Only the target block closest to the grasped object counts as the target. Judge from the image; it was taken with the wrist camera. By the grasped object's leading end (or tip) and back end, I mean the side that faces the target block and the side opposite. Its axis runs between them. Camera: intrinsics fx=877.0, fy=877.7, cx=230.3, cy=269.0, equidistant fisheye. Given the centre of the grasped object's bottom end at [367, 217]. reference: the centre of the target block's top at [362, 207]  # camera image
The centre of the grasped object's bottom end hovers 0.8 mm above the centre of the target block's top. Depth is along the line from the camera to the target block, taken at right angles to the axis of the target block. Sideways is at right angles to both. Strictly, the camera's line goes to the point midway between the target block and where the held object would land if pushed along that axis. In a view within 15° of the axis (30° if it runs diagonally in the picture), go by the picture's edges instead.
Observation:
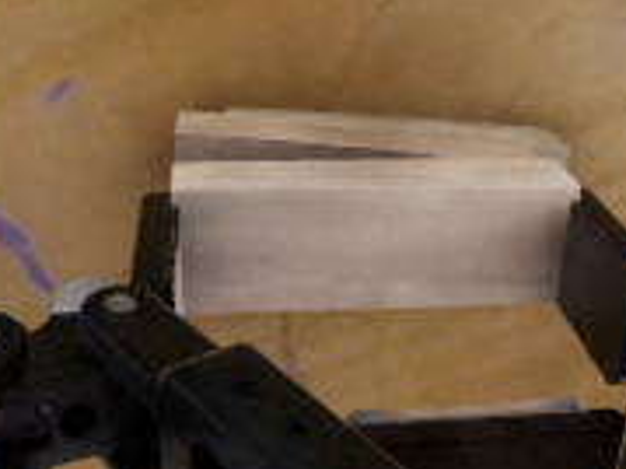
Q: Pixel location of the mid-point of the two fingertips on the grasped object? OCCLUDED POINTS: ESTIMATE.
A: [364, 215]
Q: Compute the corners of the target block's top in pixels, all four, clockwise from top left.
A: [173, 128], [554, 168], [526, 279], [164, 249]
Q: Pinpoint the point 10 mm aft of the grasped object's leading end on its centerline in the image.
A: [376, 239]
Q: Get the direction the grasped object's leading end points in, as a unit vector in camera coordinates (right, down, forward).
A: [-0.03, -0.46, 0.89]
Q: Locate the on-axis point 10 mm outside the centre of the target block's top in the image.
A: [370, 227]
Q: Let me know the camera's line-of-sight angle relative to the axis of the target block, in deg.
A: 24°
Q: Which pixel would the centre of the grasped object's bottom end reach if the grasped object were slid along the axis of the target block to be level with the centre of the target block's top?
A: [366, 216]
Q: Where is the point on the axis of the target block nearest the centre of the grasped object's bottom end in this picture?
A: [363, 209]
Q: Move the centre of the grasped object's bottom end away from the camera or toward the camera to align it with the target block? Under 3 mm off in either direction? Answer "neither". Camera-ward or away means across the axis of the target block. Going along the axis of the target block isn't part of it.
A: neither
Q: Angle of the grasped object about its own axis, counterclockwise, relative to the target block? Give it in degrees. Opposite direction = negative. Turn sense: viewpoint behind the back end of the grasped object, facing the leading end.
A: 6
